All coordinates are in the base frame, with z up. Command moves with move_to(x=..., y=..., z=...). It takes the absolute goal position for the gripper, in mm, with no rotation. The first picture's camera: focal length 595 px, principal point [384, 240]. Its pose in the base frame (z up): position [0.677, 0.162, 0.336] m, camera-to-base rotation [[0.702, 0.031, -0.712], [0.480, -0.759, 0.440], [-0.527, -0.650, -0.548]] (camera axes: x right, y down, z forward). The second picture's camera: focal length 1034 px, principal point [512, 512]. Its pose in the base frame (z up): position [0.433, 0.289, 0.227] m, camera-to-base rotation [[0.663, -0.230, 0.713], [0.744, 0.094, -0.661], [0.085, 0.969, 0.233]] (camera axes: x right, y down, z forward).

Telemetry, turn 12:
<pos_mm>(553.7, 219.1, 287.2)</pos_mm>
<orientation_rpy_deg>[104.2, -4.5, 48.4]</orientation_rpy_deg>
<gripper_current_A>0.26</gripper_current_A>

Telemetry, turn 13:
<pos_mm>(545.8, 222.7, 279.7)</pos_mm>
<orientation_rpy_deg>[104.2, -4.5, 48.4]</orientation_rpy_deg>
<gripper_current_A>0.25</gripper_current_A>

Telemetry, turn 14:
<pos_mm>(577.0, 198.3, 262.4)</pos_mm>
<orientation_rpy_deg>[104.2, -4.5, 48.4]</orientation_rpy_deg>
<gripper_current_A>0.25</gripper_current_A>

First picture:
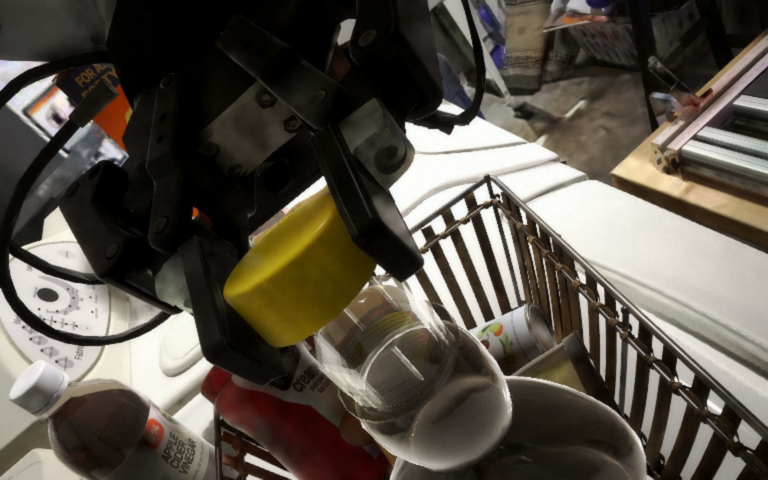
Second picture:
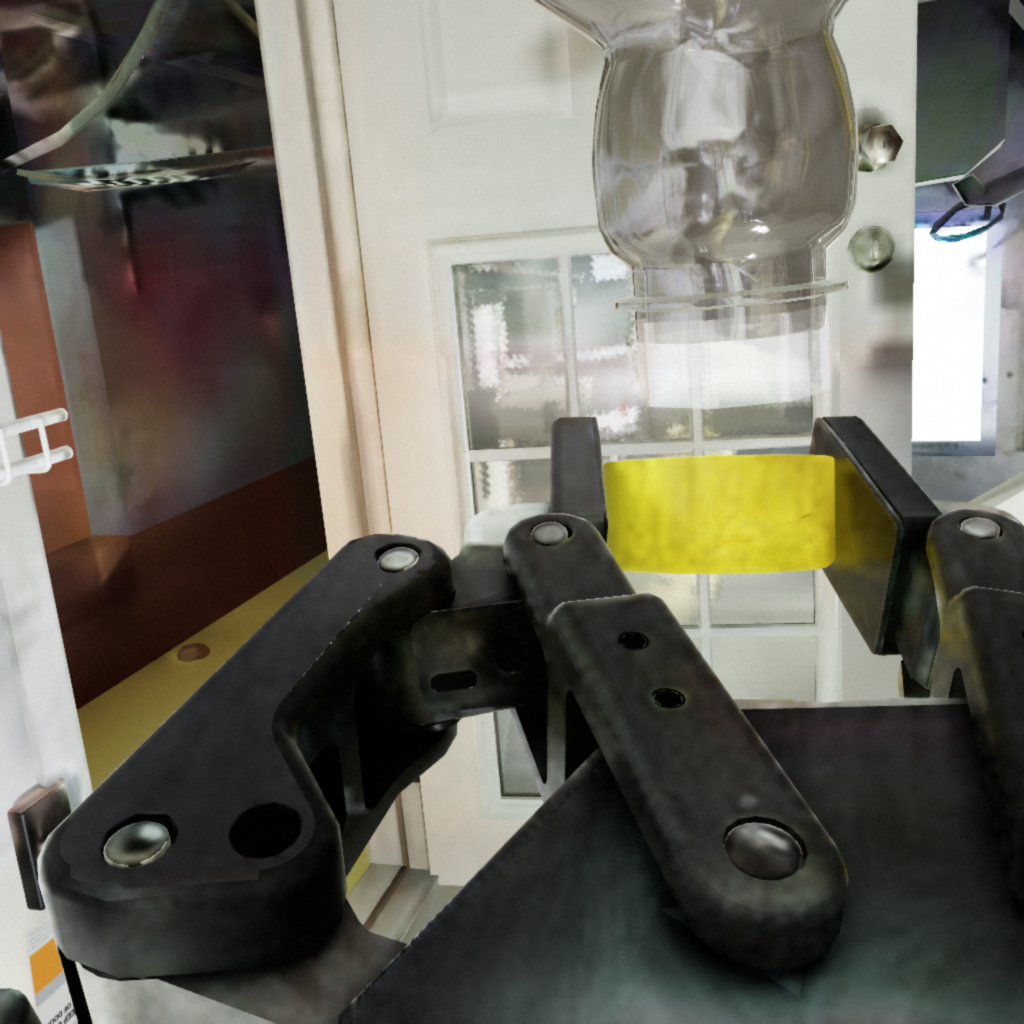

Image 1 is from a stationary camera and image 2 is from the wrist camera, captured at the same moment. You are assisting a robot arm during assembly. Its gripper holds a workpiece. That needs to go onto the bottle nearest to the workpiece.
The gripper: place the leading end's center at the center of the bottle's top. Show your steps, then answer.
Now at (577.0, 198.3, 262.4)
Move by (7.3, -1.1, -8.9)
x: 577.0 + 7.3 = 584.3
y: 198.3 - 1.1 = 197.2
z: 262.4 - 8.9 = 253.5
Answer: move_to(x=584.3, y=197.2, z=253.5)

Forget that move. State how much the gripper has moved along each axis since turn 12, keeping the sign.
(23.3, -20.8, -24.8)
